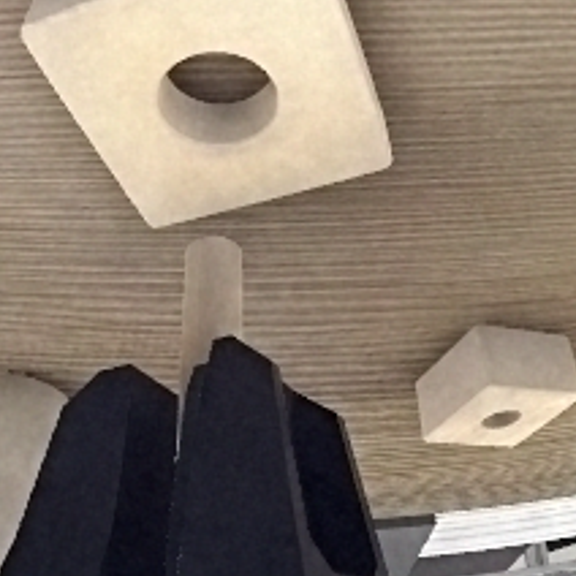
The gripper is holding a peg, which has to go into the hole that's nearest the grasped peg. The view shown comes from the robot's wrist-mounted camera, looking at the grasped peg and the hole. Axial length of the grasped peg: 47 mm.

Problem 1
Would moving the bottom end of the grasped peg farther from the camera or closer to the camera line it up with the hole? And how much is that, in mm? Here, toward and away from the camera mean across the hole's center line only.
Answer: 24 mm closer
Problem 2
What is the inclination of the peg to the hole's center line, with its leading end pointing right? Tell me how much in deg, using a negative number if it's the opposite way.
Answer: -1
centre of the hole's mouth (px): (217,103)
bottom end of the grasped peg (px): (214,250)
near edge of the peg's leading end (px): (214,233)
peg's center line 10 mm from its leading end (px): (212,303)
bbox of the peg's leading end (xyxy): [185, 233, 242, 265]
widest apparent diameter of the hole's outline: 121 px
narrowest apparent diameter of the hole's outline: 92 px
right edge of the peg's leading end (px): (242,250)
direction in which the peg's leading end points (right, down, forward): [0.00, -0.70, 0.72]
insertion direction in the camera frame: [0.01, -0.65, 0.76]
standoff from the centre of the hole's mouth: 8 mm
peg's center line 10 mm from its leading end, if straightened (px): (212,301)
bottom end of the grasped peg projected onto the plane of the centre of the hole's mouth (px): (215,211)
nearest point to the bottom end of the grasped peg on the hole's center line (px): (215,141)
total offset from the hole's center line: 24 mm
